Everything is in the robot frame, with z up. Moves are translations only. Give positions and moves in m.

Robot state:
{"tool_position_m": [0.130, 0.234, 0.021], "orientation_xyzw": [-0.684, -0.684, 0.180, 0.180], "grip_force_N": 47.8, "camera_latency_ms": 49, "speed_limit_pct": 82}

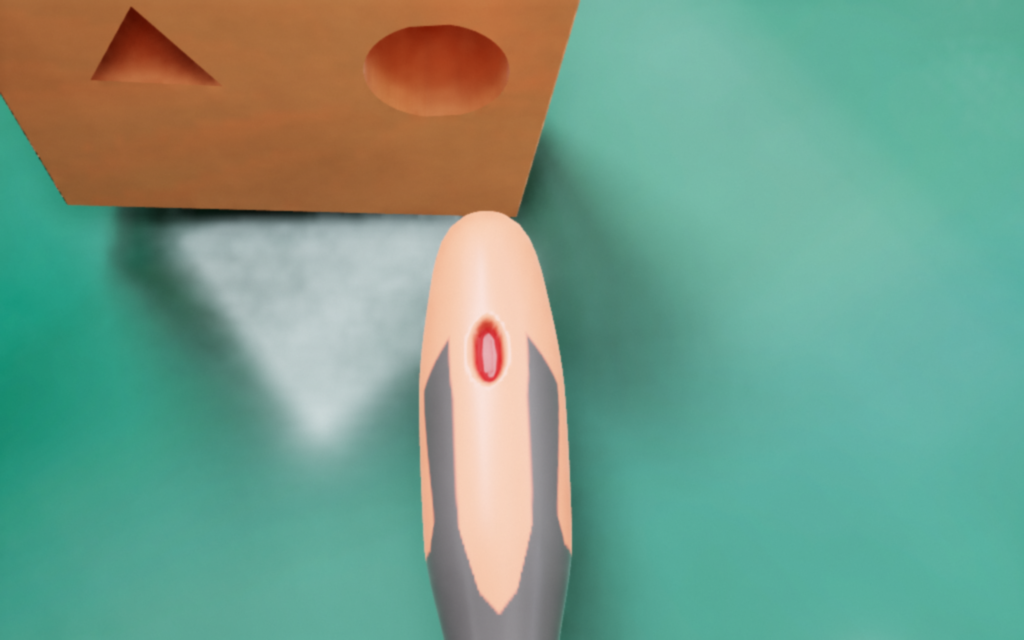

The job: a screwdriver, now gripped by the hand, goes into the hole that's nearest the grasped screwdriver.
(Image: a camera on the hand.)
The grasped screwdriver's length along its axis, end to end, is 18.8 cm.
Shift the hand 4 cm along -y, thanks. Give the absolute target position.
[0.130, 0.194, 0.021]
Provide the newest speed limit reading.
82%
